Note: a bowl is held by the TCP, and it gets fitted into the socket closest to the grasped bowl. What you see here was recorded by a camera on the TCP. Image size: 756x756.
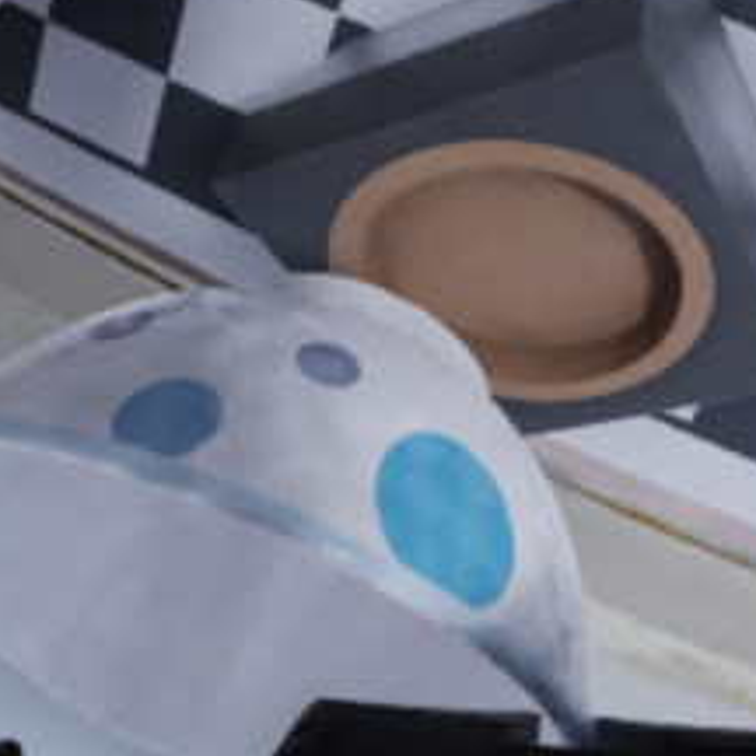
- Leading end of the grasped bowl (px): [354, 372]
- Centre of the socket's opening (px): [517, 286]
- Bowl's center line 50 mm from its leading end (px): [246, 599]
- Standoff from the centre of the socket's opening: 32.4 mm
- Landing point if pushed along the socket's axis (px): [391, 245]
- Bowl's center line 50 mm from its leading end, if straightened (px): [280, 615]
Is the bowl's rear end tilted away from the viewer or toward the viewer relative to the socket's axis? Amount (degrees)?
Toward, 2 degrees
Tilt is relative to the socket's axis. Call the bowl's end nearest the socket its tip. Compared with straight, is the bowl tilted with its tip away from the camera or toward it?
It's tilted with its tip away from the camera.
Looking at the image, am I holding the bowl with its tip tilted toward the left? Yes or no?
No
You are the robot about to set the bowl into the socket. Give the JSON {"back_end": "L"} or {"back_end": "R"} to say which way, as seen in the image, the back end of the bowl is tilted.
{"back_end": "L"}
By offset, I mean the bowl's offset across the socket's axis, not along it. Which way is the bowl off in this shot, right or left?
It's off to the left.
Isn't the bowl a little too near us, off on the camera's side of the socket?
Yes
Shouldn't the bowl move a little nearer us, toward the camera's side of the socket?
No
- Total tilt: 7 degrees
